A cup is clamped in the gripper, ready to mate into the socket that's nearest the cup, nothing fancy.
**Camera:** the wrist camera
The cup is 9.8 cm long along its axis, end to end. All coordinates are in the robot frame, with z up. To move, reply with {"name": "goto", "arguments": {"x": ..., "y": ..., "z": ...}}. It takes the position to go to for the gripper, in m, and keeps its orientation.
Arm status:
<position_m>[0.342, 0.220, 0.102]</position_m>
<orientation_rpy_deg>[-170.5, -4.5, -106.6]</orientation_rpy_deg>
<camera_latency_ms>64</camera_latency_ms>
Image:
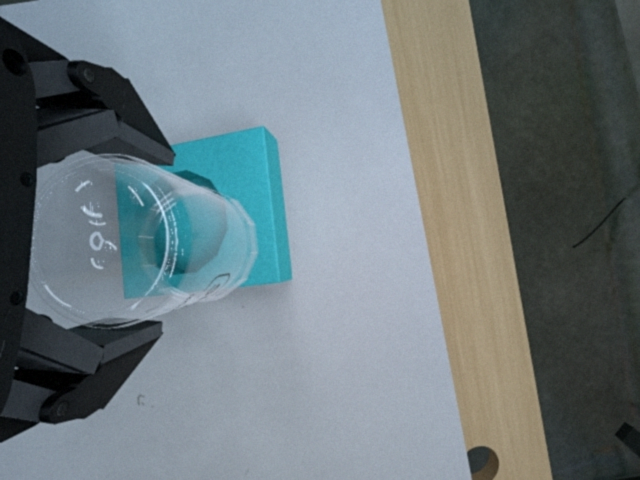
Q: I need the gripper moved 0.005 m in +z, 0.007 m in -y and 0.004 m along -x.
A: {"name": "goto", "arguments": {"x": 0.338, "y": 0.213, "z": 0.107}}
